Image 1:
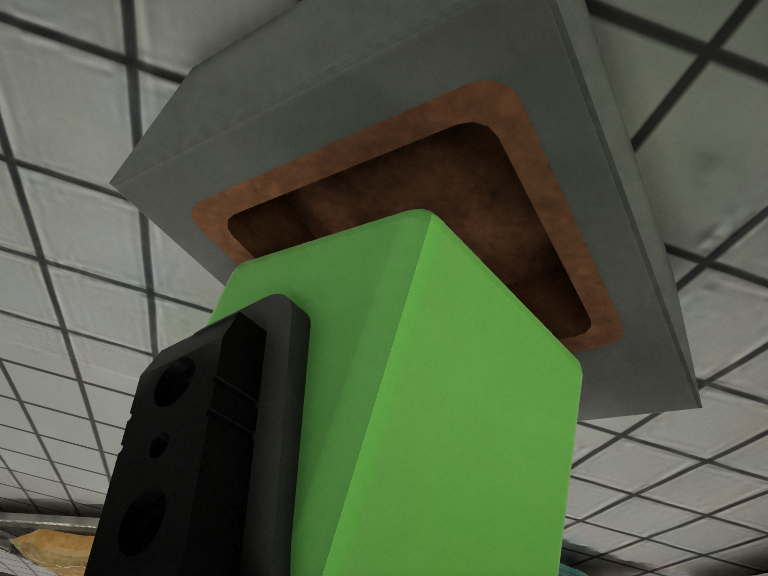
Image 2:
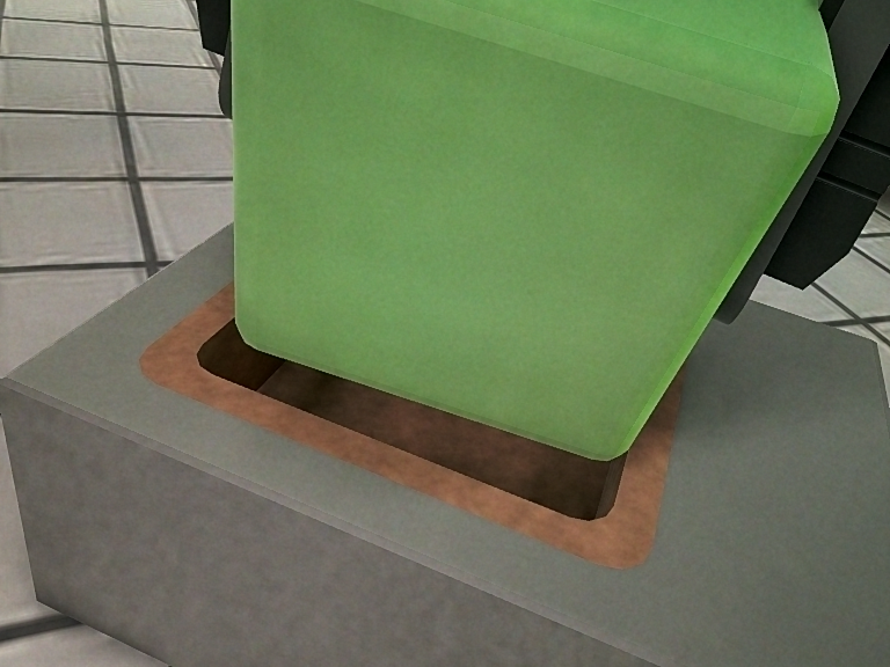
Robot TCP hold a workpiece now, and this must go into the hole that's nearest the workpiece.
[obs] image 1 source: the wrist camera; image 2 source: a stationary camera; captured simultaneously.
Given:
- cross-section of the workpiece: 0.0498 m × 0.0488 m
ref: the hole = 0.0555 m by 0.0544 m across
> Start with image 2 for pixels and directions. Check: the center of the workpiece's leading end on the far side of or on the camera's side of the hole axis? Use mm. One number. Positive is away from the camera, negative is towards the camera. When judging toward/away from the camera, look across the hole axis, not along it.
0.1

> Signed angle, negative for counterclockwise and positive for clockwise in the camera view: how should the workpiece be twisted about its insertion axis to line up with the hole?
7.9°

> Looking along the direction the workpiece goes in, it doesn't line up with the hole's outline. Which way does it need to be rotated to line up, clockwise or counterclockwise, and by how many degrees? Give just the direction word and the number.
clockwise 7.9

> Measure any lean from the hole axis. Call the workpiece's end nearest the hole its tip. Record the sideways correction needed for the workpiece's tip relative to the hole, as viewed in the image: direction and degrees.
Right, 2.3°

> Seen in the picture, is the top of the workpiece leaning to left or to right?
right

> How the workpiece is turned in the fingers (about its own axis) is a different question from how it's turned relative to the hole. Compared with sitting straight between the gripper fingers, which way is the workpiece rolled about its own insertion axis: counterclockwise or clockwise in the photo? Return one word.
counterclockwise

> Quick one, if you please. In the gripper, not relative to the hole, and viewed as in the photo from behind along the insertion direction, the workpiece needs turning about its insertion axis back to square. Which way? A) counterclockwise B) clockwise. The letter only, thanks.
B

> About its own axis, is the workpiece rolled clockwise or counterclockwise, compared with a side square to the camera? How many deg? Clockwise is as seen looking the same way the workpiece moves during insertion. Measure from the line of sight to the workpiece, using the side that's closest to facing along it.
clockwise, 2.5°

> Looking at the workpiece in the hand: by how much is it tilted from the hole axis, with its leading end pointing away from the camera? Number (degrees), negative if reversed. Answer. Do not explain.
11.8

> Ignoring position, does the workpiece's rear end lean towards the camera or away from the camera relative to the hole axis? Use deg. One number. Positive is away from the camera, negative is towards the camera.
-11.8
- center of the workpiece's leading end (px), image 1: [407, 308]
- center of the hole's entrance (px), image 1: [413, 278]
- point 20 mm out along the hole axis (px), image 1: [398, 365]
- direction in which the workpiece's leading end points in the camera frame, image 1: [0.28, -0.84, 0.47]
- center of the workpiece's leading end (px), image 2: [466, 285]
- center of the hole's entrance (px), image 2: [458, 330]
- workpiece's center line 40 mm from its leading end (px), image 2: [545, 14]
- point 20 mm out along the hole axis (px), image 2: [486, 208]
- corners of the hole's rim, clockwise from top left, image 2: [181, 362], [365, 205], [665, 306], [607, 532]
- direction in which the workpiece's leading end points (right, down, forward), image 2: [-0.18, 0.66, 0.72]
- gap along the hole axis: 7.7 mm
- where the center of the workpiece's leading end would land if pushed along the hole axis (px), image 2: [456, 329]
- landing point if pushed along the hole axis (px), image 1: [413, 277]

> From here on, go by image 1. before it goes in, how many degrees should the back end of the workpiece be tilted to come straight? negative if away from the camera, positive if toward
+10.3°
